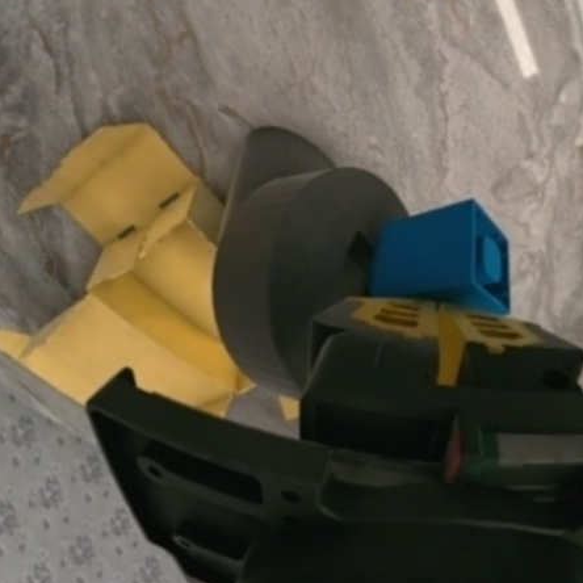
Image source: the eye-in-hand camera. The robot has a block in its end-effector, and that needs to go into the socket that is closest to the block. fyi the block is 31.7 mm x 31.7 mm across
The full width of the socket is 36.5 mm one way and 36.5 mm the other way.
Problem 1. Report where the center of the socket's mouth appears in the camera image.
x=365, y=290
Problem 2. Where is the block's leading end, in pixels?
x=392, y=278
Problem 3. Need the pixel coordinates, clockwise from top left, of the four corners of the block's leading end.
x=376, y=234, x=413, y=263, x=407, y=321, x=366, y=297
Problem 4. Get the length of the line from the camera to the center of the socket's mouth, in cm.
17.5 cm
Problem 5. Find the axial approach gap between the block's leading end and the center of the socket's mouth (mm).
13.5
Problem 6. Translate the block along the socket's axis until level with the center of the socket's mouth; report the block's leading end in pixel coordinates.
x=364, y=278
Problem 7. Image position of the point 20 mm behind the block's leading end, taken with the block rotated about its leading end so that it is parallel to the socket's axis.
x=437, y=278
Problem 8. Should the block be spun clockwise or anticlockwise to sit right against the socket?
clockwise
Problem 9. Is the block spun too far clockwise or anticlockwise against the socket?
anticlockwise
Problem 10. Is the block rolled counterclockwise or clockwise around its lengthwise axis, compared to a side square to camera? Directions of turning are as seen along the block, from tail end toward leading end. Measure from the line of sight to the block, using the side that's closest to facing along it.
Clockwise
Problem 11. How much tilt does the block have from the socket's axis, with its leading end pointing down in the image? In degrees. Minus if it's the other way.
9
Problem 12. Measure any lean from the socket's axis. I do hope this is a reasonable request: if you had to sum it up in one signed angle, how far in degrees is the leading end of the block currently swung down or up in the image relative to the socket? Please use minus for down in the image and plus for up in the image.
-9°
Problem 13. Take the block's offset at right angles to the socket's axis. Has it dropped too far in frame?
No
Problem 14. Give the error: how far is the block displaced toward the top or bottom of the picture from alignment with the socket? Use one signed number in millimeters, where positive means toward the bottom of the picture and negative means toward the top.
-5.0 mm
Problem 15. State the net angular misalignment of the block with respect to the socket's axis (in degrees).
9
